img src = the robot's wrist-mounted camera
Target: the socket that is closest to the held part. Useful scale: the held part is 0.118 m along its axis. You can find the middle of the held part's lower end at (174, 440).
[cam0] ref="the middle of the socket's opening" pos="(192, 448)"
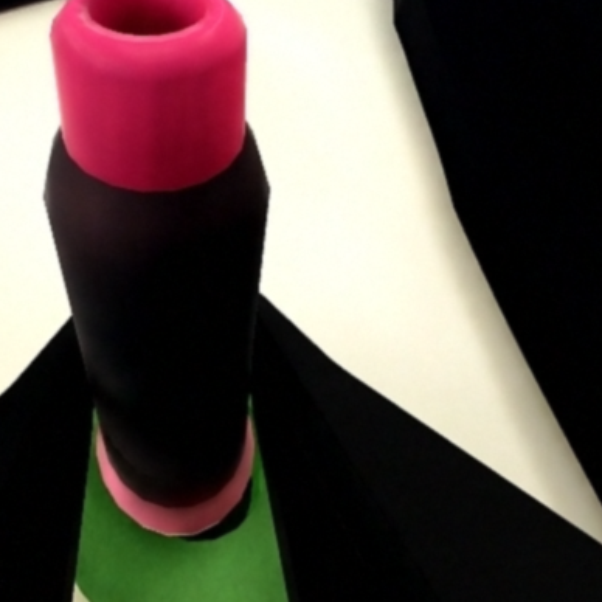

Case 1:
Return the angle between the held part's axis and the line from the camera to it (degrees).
16.4 degrees
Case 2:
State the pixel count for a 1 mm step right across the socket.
3.5
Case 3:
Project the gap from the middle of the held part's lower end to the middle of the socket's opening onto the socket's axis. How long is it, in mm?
Unclear from nearly end-on: roughly 14 to 31 mm. A look from the side would settle it.
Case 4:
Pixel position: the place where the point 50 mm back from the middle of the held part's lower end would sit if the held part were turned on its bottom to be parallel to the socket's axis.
(174, 368)
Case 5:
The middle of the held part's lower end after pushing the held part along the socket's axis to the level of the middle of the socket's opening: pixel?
(175, 455)
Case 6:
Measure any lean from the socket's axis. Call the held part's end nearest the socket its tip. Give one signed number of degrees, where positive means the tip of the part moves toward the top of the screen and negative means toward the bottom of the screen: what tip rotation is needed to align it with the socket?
3.1
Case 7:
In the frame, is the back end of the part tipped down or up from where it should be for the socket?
up
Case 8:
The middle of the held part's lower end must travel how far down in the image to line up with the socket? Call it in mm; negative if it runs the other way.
-2
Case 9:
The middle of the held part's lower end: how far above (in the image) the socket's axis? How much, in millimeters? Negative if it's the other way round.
-2
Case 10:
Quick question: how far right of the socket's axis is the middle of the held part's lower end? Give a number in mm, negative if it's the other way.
-5
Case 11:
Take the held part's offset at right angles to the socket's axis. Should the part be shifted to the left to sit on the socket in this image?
No
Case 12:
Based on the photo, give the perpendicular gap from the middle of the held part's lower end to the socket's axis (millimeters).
6 mm
